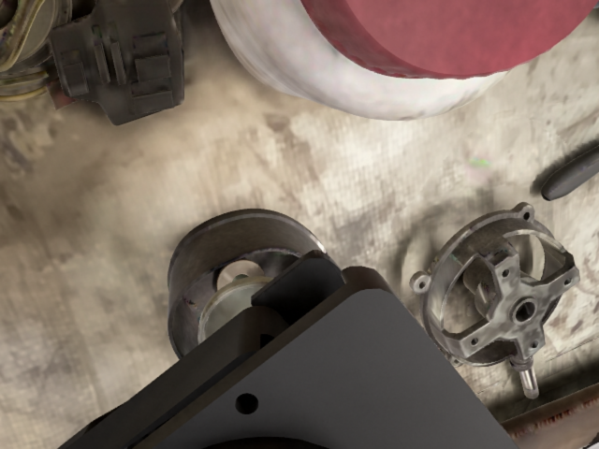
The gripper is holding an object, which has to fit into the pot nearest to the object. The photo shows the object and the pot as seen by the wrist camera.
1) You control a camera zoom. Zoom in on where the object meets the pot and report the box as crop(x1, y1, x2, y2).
crop(60, 149, 360, 449)
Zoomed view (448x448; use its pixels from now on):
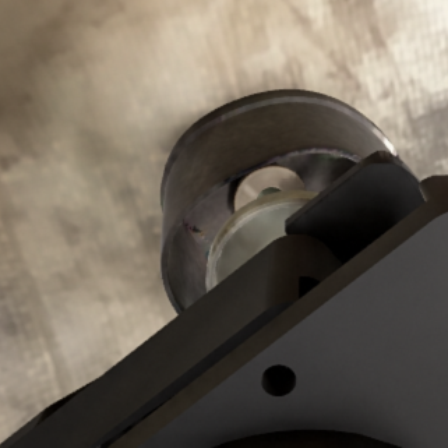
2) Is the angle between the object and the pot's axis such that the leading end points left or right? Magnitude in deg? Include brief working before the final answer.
Leading end at (294, 269)
10 mm back along its center line: (296, 290)
If it were straight, that would be at (302, 289)
The difference has a component of 6.3 px left
At about 4.2 px/mm, that's 6.3 / 4.2 = 1.5 mm
Its tail end leans asin(1.5 / 10) = 9° that way, so its leading end points right
So: 9° right
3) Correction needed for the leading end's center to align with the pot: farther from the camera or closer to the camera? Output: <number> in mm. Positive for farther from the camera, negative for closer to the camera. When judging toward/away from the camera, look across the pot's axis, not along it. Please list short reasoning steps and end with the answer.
Leading end at (294, 269), pot at (295, 269)
Gap along the axis ≈ 20.3 mm
Pushed straight in, it lands at (279, 233)
Its miss has a component of 40.3 px closer to the camera
Scale that way ≈ 3.08 px/mm
Offset = 40.3 / 3.08 = 13.1 mm
So: +13.1
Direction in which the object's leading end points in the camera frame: [-0.13, -0.32, 0.94]
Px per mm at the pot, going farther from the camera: 3.0
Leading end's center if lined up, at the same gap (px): (311, 308)
